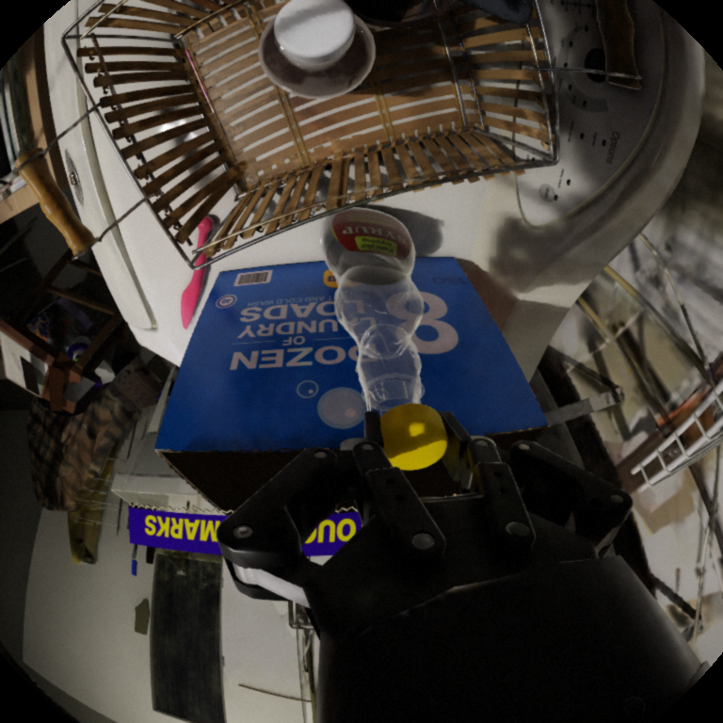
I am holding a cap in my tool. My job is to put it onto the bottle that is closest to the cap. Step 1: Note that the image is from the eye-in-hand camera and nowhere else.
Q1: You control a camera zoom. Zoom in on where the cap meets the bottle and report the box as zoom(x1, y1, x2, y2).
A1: zoom(300, 330, 450, 480)
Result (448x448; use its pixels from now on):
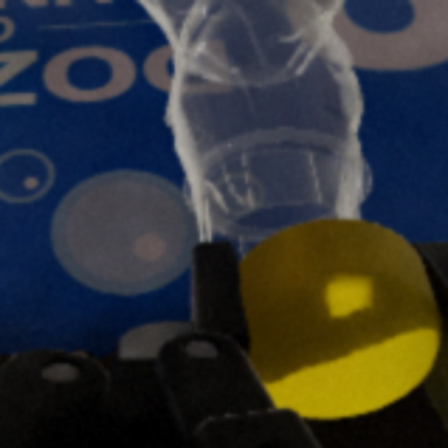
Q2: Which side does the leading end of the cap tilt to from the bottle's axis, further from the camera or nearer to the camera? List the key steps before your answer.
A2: If it were straight, the cap would be seen about 60° from end-on
It's seen about 45° from end-on
Its back end leans 60 - 45 = 15° nearer to the camera, so its leading end points further from the camera
Answer: Further
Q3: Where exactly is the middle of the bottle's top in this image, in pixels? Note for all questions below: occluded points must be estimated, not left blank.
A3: x=281, y=247
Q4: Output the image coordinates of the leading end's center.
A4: x=327, y=293
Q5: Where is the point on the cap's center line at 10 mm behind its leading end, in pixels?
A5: x=335, y=334
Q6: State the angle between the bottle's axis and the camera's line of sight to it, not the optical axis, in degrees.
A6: 57
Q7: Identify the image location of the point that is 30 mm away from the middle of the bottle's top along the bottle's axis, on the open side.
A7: x=306, y=397
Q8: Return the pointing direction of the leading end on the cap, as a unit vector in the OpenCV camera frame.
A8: [-0.03, -0.53, 0.85]
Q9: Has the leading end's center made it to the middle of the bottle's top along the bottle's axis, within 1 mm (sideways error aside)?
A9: No
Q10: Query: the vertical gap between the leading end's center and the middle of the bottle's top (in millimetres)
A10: 11.0
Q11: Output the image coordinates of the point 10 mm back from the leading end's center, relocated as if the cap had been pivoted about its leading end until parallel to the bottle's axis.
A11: x=336, y=343
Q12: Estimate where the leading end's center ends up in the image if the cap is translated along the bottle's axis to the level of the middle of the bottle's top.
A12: x=317, y=241
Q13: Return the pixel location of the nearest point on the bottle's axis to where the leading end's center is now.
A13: x=290, y=299
